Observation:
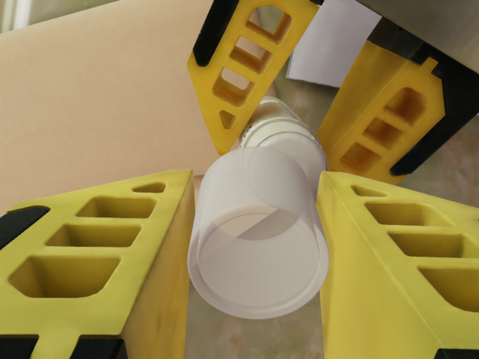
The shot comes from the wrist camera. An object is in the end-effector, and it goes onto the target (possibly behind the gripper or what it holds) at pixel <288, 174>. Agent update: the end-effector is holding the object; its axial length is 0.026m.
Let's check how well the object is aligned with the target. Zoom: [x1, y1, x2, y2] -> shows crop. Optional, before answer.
[140, 80, 380, 320]
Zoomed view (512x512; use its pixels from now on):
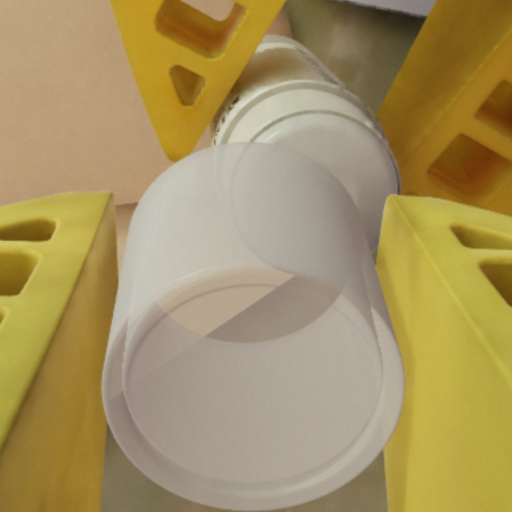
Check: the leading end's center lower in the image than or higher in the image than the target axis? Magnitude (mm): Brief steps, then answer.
Leading end at x=245, y=250, target at x=316, y=201
Gap along the axis ≈ 18.6 mm
Pushed straight on, it lands at x=241, y=206
Its miss has a component of 4.8 px down in the image
Scale that way ≈ 7.78 px/mm
Offset = 4.8 / 7.78 = 0.6 mm
Answer: lower, 0.6 mm
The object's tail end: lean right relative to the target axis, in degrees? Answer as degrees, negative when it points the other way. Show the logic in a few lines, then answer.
Leading end at x=245, y=250
20 mm back along its center line: x=251, y=355
If it were straight, that would be at x=252, y=316
The difference has a component of 0.8 px left
At about 11.19 px/mm, that's 0.8 / 11.19 = 0.1 mm
Its tail end leans asin(0.1 / 20) = 0° that way
Answer: 0
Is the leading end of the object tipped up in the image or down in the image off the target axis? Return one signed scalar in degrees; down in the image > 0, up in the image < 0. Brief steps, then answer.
Leading end at x=245, y=250
20 mm back along its center line: x=251, y=355
If it were straight, that would be at x=252, y=316
The difference has a component of 40.8 px down in the image
At about 10.47 px/mm, that's 40.8 / 10.47 = 3.9 mm
Its tail end leans asin(3.9 / 20) = 11° that way, so its leading end points up in the image
Answer: -11
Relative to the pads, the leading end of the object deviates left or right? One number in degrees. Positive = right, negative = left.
0
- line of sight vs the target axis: 15°
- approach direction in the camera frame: [0.00, -0.26, 0.97]
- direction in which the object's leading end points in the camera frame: [0.00, -0.44, 0.90]
